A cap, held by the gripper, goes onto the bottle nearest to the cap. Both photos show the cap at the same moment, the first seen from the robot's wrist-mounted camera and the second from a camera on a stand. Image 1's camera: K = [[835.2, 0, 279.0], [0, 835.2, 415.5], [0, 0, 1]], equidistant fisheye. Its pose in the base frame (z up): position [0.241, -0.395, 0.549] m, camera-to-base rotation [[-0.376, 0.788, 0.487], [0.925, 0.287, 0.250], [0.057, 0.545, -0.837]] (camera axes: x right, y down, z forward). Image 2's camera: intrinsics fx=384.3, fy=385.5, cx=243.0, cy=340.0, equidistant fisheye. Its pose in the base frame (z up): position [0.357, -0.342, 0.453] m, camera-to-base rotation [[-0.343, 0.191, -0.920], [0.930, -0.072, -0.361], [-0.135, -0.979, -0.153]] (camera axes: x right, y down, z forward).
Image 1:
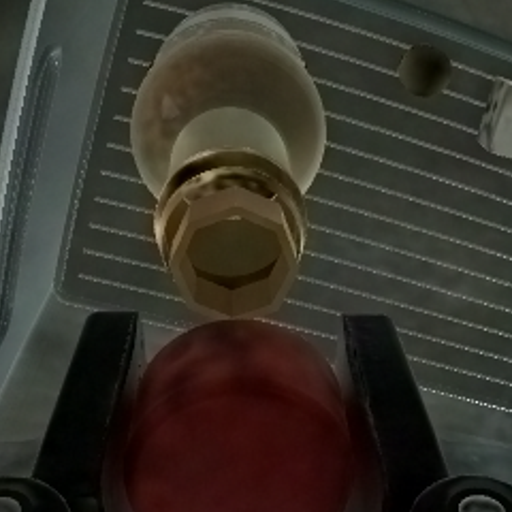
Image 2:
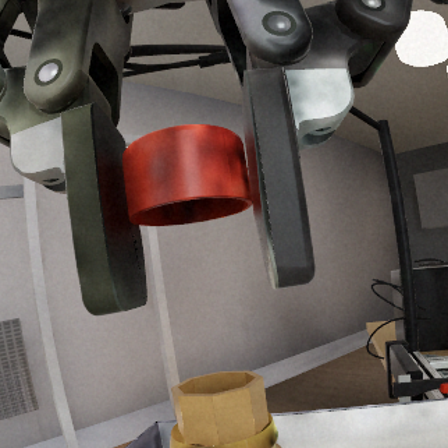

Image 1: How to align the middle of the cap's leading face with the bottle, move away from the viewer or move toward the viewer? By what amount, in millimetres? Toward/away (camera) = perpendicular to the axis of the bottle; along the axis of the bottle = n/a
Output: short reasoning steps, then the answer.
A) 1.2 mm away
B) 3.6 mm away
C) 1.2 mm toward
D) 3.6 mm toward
Image 1: leading end at (239, 413), bottle at (233, 267)
Image 2: leading end at (191, 213), bottle at (216, 382)
Let g be the gap along the axis, d the offset away from image 1's camera, and s the offset to the right in image 1
s ≈ 0.2 mm
In image 1 it looks 16.9 mm out along the axis: 0.39 g + 0.92 d = 16.9
In image 2 it looks 32.8 mm out along the axis: 0.97 g - 0.25 d - 0.02 s = 32.8
Solving: g = 34.8 mm, d = 3.6 mm
Final answer: D
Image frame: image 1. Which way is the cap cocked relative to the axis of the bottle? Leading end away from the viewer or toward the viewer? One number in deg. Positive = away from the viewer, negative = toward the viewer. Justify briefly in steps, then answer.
Leading end at (239, 413)
10 mm back along its center line: (240, 464)
If it were straight, that would be at (240, 464)
The difference has a component of 0.4 px toward the viewer
At about 7.59 px/mm, that's 0.4 / 7.59 = 0.1 mm
Its rear end leans asin(0.1 / 10) = 1° that way, so its leading end points away from the viewer
Final answer: 1
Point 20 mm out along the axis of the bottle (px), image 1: (235, 327)
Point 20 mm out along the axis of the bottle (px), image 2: (201, 287)
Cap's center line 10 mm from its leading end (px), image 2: (185, 165)
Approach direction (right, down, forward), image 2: [0.14, 0.98, 0.15]
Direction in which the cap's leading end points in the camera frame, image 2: [0.13, 0.98, 0.15]
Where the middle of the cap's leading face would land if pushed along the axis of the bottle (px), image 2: (216, 387)
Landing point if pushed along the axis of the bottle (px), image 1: (235, 289)
